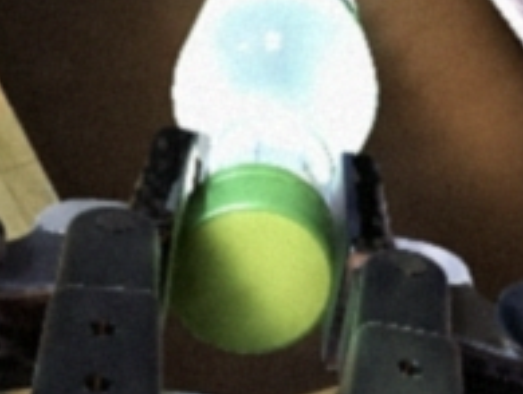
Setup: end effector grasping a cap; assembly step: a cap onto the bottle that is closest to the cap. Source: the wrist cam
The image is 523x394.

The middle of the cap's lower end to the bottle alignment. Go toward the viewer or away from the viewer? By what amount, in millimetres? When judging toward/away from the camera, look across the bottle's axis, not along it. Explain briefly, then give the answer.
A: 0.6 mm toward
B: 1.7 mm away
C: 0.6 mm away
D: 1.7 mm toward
Leading end at (255, 236), bottle at (265, 221)
Gap along the axis ≈ 2.8 mm
Pushed straight on, it lands at (255, 228)
Its miss has a component of 8.6 px away from the viewer
Scale that way ≈ 5.15 px/mm
Offset = 8.6 / 5.15 = 1.7 mm
=> D

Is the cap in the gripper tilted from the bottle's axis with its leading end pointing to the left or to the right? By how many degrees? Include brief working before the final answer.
Leading end at (255, 236)
10 mm back along its center line: (252, 264)
If it were straight, that would be at (252, 264)
The difference has a component of 0.3 px to the right
At about 6.18 px/mm, that's 0.3 / 6.18 = 0.0 mm
Its rear end leans asin(0.0 / 10) = 0° that way
=> 0 degrees

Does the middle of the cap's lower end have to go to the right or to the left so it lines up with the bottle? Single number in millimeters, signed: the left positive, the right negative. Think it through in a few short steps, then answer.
Leading end at (255, 236), bottle at (265, 221)
Gap along the axis ≈ 2.8 mm
Pushed straight on, it lands at (255, 228)
Its miss has a component of 9.0 px to the left
Scale that way ≈ 5.75 px/mm
Offset = 9.0 / 5.75 = 1.6 mm
=> -1.6

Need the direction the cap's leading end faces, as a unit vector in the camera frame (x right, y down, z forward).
[-0.05, -0.35, 0.93]
